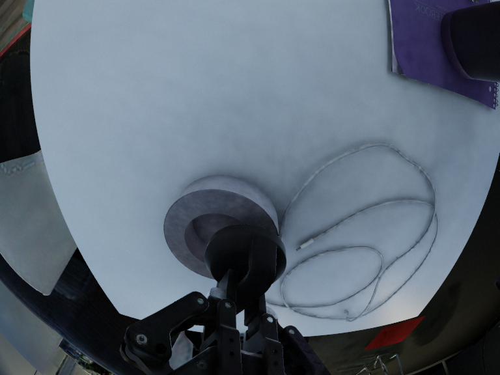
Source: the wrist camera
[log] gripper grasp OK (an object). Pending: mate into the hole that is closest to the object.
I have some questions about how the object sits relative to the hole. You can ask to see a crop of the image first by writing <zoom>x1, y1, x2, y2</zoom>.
<zoom>150, 160, 350, 360</zoom>
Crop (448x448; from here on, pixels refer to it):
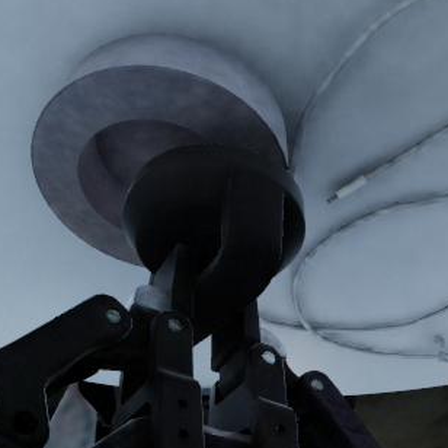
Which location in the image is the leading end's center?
x=215, y=212
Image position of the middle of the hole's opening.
x=154, y=186
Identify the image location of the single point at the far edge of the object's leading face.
x=200, y=266
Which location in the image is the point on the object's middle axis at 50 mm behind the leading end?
x=202, y=306
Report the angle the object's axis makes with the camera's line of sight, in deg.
44°
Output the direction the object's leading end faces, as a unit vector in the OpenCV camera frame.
[0.08, -0.44, 0.89]
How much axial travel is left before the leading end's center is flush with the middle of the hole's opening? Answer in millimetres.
21.2 mm
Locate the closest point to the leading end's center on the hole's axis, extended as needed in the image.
x=146, y=216
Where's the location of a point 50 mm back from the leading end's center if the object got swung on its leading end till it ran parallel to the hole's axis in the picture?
x=203, y=305
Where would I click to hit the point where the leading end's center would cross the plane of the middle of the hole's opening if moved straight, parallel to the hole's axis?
x=218, y=181
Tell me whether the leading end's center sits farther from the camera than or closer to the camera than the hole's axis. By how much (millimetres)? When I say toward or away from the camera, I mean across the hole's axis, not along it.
Closer, 11.0 mm
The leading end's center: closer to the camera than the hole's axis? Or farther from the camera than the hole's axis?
Closer
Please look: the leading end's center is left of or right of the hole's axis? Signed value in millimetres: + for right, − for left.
29.4
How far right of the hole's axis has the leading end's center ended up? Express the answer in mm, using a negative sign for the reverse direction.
29.4
